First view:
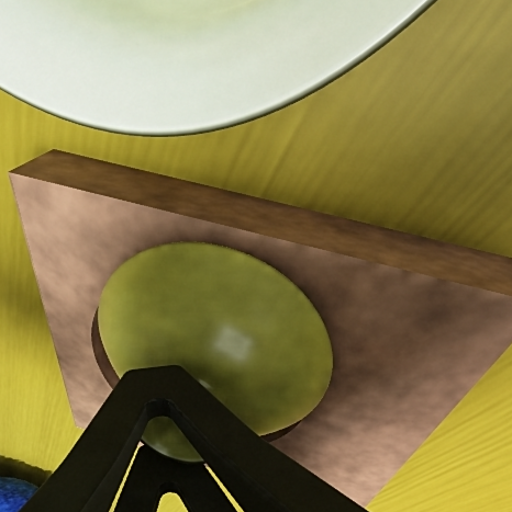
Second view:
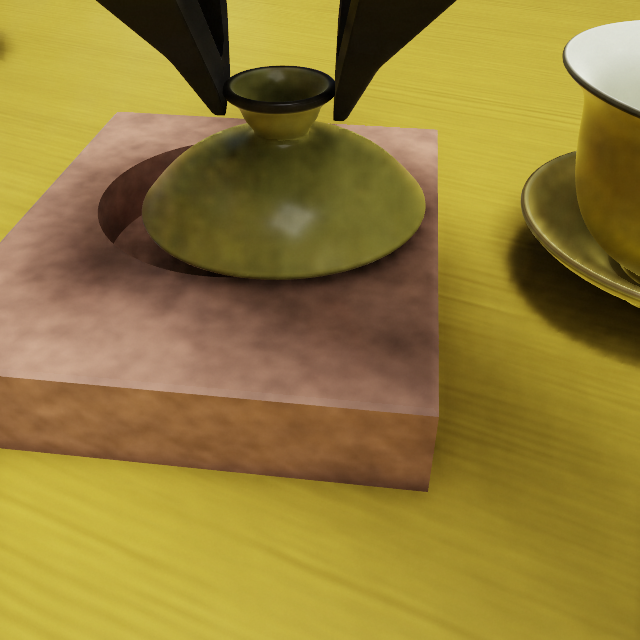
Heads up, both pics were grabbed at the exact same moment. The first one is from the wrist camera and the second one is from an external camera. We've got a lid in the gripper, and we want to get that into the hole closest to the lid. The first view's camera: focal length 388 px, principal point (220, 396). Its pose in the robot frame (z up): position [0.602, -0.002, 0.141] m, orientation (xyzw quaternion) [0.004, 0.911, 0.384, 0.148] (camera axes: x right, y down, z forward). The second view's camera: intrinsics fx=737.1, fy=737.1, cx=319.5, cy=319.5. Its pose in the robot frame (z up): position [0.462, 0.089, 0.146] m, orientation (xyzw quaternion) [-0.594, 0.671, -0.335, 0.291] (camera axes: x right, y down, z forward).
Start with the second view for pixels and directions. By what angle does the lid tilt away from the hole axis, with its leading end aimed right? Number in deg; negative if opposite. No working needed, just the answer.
1
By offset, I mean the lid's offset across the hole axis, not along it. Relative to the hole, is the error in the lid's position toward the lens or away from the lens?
Toward the lens
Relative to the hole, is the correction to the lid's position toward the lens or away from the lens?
Away from the lens
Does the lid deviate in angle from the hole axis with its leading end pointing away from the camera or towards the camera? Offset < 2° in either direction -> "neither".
neither
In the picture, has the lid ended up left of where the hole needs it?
No
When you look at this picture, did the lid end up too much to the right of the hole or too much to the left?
right
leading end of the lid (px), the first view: (210, 355)
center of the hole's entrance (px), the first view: (197, 376)
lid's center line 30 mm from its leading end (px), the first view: (178, 426)
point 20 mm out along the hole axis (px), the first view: (178, 418)
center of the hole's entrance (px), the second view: (244, 197)
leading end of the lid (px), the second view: (284, 203)
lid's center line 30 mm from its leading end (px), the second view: (280, 95)
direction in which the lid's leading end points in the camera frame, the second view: [0.01, 0.80, 0.60]
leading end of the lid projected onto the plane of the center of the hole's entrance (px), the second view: (284, 206)
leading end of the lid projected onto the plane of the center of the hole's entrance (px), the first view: (211, 353)
